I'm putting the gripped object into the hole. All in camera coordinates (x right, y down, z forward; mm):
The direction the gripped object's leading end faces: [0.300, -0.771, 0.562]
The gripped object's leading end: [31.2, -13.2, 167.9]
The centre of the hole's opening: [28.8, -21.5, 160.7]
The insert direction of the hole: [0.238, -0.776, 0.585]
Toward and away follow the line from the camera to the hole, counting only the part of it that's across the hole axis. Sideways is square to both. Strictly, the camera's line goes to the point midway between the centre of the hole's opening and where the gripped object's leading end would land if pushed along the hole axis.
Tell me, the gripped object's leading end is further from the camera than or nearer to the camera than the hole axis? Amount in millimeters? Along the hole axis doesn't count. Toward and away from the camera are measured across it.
Further, 10.9 mm

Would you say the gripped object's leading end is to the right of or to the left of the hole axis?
Right

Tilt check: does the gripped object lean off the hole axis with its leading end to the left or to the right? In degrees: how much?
Right, 4°

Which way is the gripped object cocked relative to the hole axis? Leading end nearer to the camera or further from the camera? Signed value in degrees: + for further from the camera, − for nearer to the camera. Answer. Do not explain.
-1
